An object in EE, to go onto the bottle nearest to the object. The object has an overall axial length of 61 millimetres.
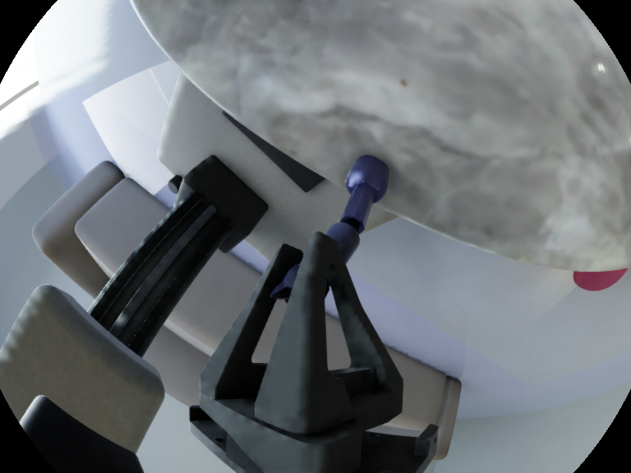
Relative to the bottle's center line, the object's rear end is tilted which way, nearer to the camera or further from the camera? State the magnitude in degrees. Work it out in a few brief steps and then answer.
Leading end at [343, 237]
10 mm back along its center line: [337, 246]
If it were straight, that would be at [338, 249]
The difference has a component of 2.0 px nearer to the camera
At about 1.12 px/mm, that's 2.0 / 1.12 = 1.8 mm
Its rear end leans asin(1.8 / 10) = 10° that way, so its leading end points further from the camera
So: 10 degrees nearer
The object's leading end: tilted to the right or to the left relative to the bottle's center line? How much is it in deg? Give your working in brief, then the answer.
Leading end at [343, 237]
10 mm back along its center line: [337, 246]
If it were straight, that would be at [338, 249]
The difference has a component of 2.9 px to the left
At about 1.76 px/mm, that's 2.9 / 1.76 = 1.6 mm
Its rear end leans asin(1.6 / 10) = 9° that way, so its leading end points to the right
So: 9 degrees right
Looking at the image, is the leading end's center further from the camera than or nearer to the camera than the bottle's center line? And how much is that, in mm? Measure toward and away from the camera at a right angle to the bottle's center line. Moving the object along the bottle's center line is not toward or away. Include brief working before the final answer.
Leading end at [343, 237], bottle at [352, 225]
Gap along the axis ≈ 9.8 mm
Pushed straight on, it lands at [348, 226]
Its miss has a component of 2.4 px further from the camera
Scale that way ≈ 1.15 px/mm
Offset = 2.4 / 1.15 = 2.1 mm
So: 2.1 mm further
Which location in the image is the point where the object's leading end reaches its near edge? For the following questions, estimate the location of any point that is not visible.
[349, 224]
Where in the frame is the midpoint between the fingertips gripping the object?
[307, 241]
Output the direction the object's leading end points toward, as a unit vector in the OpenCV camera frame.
[0.47, -0.49, 0.74]
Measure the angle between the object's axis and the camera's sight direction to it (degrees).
38
